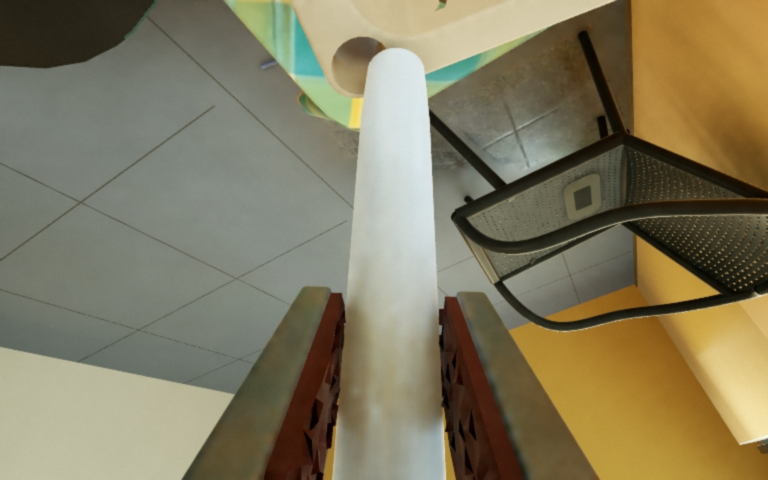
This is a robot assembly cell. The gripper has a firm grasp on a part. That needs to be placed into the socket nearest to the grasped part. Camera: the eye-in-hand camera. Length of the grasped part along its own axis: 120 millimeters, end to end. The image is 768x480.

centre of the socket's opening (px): (361, 66)
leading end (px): (395, 72)
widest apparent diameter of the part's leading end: 57 px
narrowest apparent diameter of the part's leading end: 48 px
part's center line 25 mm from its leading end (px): (394, 143)
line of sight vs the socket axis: 30 degrees
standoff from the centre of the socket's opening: 4.1 mm
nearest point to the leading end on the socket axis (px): (363, 75)
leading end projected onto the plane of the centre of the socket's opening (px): (392, 64)
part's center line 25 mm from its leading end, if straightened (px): (416, 130)

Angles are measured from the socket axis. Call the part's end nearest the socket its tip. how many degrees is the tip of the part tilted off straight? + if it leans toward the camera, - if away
+5°

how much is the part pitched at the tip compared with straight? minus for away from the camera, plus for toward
+5°

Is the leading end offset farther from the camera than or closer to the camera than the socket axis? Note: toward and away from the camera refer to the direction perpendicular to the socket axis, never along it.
farther

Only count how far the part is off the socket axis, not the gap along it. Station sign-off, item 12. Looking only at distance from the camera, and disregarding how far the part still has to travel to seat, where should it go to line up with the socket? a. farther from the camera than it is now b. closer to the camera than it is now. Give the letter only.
b

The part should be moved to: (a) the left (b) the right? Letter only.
a

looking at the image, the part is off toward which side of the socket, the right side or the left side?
the right side

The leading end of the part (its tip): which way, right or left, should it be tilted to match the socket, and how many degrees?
Left, 14°
